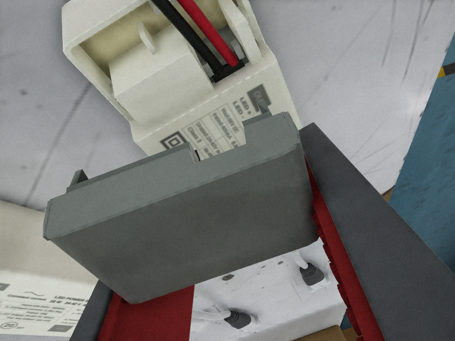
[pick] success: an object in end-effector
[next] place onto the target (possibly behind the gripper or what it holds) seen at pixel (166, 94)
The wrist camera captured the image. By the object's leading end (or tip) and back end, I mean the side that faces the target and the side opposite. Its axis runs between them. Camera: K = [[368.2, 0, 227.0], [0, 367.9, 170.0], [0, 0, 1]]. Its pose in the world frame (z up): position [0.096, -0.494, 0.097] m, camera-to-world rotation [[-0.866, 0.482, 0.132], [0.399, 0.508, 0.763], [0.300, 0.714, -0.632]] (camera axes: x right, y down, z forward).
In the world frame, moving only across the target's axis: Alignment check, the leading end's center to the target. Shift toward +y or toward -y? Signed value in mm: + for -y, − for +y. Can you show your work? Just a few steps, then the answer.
Move to the right ≈ 0.5 mm, along [-0.96, 0.29, 0.00]
Move away from the viewer ≈ -2.5 mm, along [0.29, 0.96, 0.00]
y: 0.5 × 0.29 + -2.5 × 0.96 = -2.3 mm
Answer: +2.3

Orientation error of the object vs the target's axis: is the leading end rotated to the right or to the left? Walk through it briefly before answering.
Leading end at x=189, y=173
10 mm back along its center line: x=196, y=212
If it were straight, that would be at x=203, y=213
The difference has a component of 5.8 px to the left
At about 5.65 px/mm, that's 5.8 / 5.65 = 1.0 mm
Its back end leans asin(1.0 / 10) = 6° that way, so its leading end points to the right
Answer: right

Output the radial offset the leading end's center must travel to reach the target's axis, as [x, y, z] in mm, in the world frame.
[-1.2, -2.3, 0.0]

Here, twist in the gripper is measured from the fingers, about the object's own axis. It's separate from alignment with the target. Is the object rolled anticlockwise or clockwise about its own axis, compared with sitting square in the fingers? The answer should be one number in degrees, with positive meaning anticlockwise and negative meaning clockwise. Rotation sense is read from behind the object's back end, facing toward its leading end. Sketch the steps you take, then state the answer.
Across its leading end, its midline runs from x=107, y=203 to x=275, y=141
Square in the fingers, that would run from x=120, y=214 to x=268, y=126
So it's rolled about 14° clockwise
Answer: -14

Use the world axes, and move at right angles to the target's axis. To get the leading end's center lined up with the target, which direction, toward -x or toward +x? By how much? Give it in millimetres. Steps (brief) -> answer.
Move to the right ≈ 0.5 mm, along [-0.96, 0.29, 0.00]
Move away from the viewer ≈ -2.5 mm, along [0.29, 0.96, 0.00]
x: 0.5 × -0.96 + -2.5 × 0.29 = -1.2 mm
Answer: -x, 1.2 mm

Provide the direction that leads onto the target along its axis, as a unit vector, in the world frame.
[0.00, 0.00, -1.00]

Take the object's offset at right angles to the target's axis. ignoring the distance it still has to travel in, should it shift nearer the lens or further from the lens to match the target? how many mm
nearer the lens, 2.5 mm

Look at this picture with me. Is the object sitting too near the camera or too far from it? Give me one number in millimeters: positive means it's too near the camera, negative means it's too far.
-2.5 mm

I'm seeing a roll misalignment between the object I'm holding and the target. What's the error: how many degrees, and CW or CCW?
8° CW

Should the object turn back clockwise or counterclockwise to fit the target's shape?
counterclockwise

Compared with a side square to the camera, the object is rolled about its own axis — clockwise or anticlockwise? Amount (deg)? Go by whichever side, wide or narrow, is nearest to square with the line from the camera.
anticlockwise, 15°

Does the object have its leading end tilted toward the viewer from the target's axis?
no
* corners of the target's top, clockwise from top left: x=112, y=97, x=189, y=50, x=215, y=90, x=145, y=132
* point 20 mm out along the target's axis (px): x=186, y=153
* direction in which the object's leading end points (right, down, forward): [-0.19, -0.69, 0.70]
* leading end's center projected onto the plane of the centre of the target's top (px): x=166, y=103
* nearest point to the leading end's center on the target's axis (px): x=189, y=164
